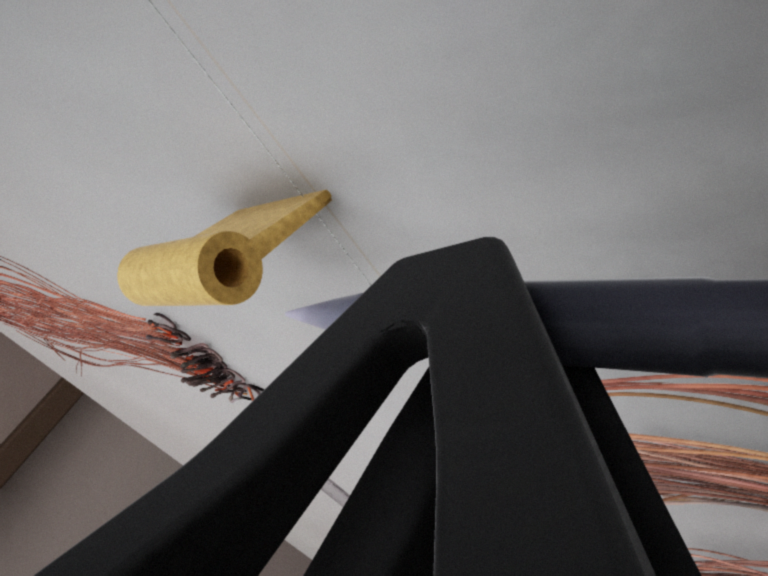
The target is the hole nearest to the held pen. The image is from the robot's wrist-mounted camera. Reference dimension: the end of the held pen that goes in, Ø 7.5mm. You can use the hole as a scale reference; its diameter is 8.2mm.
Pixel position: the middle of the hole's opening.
(231, 267)

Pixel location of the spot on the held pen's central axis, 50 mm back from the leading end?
(596, 325)

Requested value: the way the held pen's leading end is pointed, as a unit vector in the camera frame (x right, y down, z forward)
[-0.74, 0.01, 0.67]

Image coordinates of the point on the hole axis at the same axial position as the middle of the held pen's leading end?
(327, 258)

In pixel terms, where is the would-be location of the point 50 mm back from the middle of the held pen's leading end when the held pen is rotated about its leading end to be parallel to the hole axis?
(586, 315)

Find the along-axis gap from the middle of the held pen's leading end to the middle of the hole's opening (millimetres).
31.1 mm

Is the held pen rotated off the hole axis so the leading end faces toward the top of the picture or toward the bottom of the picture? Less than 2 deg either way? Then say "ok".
ok

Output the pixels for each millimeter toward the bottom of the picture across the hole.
4.8

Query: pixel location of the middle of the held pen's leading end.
(286, 314)

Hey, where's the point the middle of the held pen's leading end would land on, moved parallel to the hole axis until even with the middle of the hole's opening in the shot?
(193, 313)

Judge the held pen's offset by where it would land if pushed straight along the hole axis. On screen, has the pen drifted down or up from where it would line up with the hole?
Down

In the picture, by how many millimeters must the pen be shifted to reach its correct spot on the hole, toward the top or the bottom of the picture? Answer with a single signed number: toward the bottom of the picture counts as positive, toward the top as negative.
-8.9 mm

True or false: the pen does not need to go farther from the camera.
False

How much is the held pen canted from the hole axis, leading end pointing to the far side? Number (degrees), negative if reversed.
-3

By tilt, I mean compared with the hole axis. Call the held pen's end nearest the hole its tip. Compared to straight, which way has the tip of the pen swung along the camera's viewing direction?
Toward the camera
